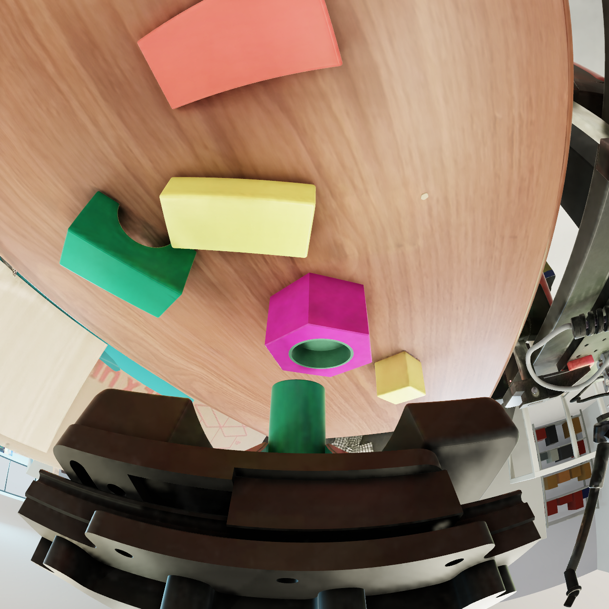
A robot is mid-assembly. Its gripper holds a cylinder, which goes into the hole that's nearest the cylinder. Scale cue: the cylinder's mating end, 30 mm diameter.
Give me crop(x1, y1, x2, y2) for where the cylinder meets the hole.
crop(200, 280, 400, 480)
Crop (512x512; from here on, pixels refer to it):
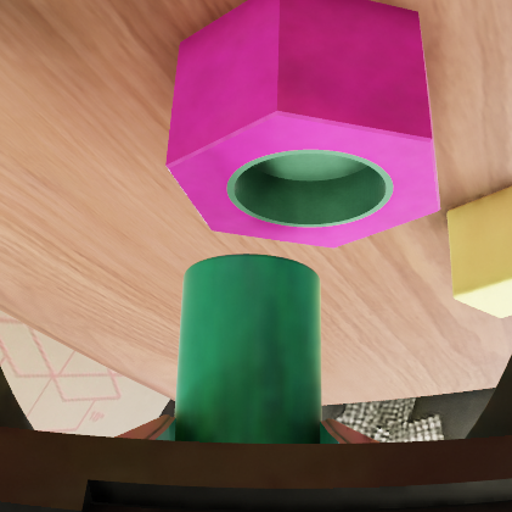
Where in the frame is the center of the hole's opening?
[310, 192]
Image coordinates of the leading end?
[251, 278]
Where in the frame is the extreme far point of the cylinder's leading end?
[253, 300]
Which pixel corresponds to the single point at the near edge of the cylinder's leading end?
[250, 251]
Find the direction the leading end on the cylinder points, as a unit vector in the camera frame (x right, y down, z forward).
[0.02, -0.81, 0.59]
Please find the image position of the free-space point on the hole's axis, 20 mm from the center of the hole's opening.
[309, 280]
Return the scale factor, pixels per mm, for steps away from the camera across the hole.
2.2
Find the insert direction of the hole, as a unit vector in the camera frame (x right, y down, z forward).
[0.03, -0.80, 0.60]
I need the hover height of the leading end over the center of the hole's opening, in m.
0.0142 m
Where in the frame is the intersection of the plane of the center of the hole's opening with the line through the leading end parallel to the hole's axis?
[254, 219]
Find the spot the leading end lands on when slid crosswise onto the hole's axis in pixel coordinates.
[309, 254]
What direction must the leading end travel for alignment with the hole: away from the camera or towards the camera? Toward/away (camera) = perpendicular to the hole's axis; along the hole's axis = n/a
Towards
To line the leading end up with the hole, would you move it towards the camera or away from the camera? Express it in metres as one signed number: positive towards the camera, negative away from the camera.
0.0141
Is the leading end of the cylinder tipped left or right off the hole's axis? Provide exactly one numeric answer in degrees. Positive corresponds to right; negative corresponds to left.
0
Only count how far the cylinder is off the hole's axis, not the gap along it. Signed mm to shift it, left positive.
-12.0 mm
